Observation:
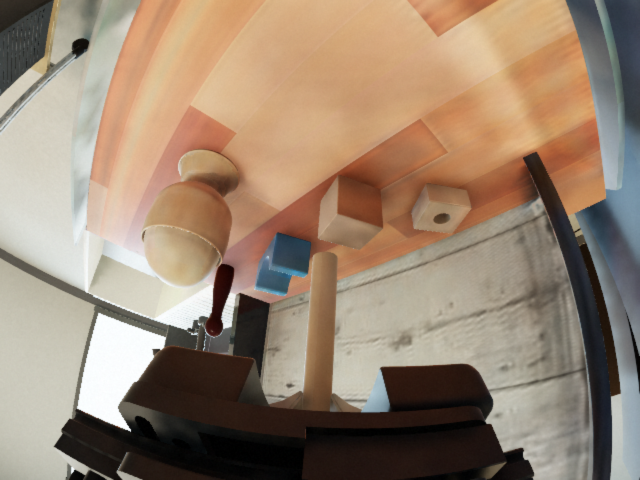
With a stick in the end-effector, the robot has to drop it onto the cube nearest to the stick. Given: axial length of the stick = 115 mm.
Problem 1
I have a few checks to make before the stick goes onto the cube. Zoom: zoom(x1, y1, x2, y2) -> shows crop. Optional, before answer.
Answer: zoom(230, 190, 410, 370)
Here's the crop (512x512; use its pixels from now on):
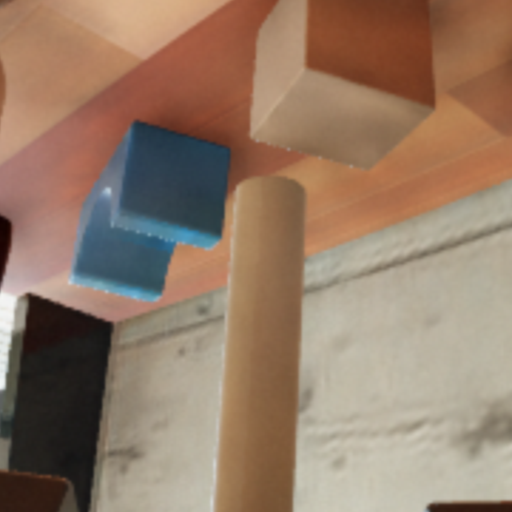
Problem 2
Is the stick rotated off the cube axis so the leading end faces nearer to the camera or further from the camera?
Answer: Nearer
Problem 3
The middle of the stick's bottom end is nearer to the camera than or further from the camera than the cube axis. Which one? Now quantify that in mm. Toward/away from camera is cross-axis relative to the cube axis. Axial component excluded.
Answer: 16.8 mm further
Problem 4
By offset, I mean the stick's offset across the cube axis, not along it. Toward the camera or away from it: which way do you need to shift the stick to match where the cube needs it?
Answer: Toward
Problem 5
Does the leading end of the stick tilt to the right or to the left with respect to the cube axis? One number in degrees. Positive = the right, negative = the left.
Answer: -1
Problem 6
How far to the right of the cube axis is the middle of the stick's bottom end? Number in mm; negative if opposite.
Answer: -13.9
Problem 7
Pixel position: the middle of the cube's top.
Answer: (340, 125)
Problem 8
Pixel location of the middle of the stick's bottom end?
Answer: (271, 190)
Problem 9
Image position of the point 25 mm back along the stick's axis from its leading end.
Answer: (266, 299)
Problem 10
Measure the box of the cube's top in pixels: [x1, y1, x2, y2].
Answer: [247, 67, 438, 172]
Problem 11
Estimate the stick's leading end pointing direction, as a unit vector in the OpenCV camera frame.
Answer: [0.05, -0.86, 0.50]
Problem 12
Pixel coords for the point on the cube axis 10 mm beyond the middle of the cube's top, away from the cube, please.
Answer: (339, 167)
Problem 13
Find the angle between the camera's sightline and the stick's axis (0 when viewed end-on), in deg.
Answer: 63
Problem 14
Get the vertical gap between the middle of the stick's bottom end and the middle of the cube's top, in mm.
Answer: 6.7
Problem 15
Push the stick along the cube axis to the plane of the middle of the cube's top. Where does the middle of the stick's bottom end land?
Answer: (272, 164)
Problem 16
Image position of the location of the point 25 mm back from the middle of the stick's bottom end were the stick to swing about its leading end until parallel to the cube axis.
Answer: (264, 298)
